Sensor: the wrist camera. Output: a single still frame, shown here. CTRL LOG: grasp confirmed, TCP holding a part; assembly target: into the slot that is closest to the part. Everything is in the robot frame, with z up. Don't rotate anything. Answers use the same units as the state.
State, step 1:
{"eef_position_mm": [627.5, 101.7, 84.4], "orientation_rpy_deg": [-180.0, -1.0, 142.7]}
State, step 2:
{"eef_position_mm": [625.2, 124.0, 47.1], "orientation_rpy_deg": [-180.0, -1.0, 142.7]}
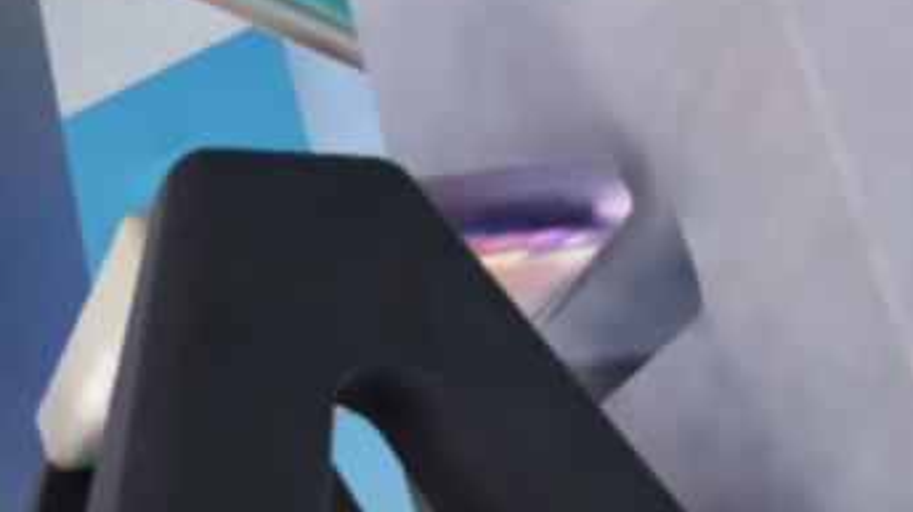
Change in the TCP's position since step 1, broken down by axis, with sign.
[-2.3, 22.3, -37.3]
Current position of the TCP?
[625.2, 124.0, 47.1]
